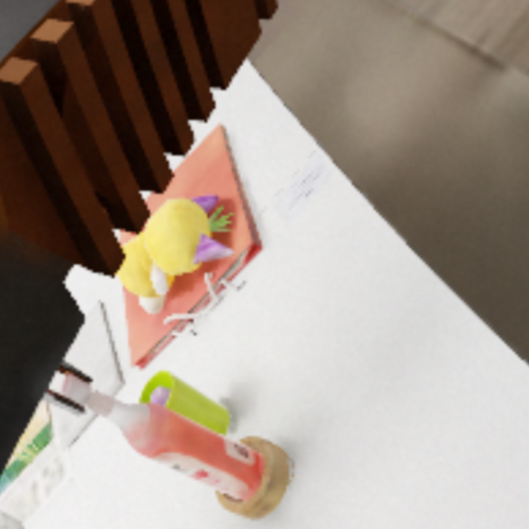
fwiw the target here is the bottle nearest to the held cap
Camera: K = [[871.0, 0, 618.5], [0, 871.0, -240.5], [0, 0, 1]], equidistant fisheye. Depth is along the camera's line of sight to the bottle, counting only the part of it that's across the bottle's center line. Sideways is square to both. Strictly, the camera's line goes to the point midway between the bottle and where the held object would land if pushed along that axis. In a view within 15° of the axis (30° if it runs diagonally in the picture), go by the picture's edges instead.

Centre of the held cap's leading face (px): [84, 396]
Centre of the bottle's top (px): [93, 399]
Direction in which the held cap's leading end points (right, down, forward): [0.60, 0.69, 0.40]
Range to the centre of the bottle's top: 98.0 cm
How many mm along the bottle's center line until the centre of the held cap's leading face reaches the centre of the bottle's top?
Unclear at this size: roughly 0 to 85 mm. A closer look would help.
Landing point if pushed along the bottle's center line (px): [92, 400]
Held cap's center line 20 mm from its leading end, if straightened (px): [67, 387]
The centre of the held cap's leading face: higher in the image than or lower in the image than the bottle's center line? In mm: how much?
Can't tell exactly from this view: probably between 4 mm higher and 9 mm lower. I'd look again from closer, or from another side.
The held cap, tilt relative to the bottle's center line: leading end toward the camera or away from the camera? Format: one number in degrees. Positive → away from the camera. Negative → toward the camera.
-3
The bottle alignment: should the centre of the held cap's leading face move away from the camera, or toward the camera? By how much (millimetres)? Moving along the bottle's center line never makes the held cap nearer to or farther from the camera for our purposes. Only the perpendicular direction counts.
Can't tell exactly from this view: probably between 20 mm toward and 7 mm away. I'd look again from closer, or from another side.
